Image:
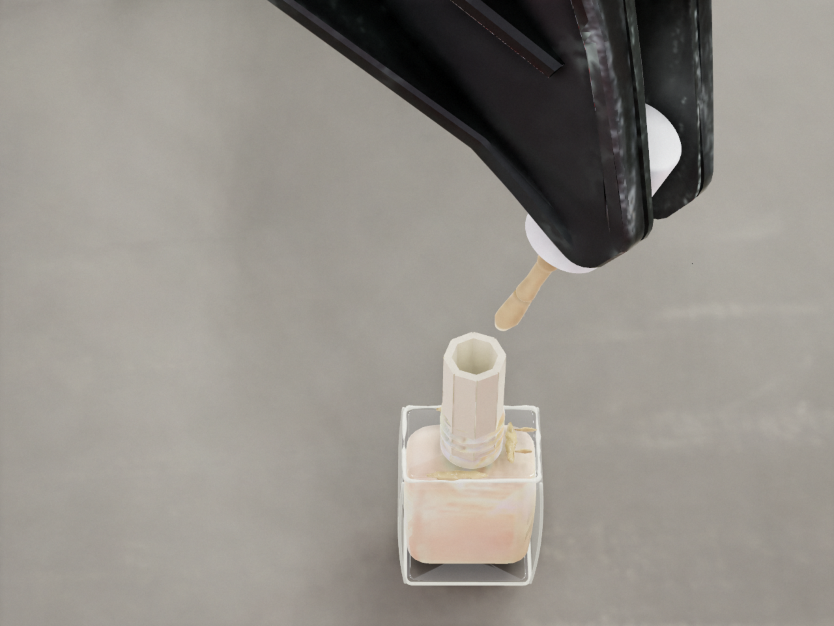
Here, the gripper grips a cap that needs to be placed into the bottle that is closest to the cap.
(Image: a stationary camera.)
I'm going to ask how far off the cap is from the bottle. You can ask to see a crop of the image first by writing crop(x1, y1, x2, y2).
crop(410, 210, 600, 400)
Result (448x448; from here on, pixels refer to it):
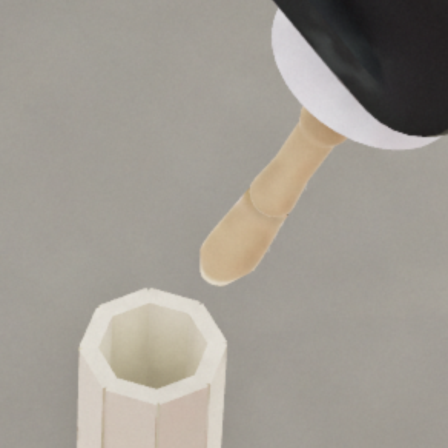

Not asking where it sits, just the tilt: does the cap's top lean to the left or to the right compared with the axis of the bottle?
right

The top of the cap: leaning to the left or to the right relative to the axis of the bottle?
right

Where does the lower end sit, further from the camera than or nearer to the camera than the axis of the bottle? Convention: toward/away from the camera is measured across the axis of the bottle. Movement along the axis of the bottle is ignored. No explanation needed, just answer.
further

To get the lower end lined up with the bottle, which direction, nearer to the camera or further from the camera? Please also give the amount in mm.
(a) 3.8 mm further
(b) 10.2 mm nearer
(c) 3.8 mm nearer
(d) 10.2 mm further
c

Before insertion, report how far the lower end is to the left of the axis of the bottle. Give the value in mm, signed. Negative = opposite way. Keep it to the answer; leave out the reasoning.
-4.4

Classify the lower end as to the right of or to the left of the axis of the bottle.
right
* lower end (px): [214, 275]
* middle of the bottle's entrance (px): [152, 345]
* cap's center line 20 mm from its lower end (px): [325, 122]
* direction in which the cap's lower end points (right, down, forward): [-0.37, 0.56, 0.74]
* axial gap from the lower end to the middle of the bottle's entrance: 4.1 mm
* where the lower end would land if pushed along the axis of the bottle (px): [213, 309]
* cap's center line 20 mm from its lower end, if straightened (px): [224, 101]
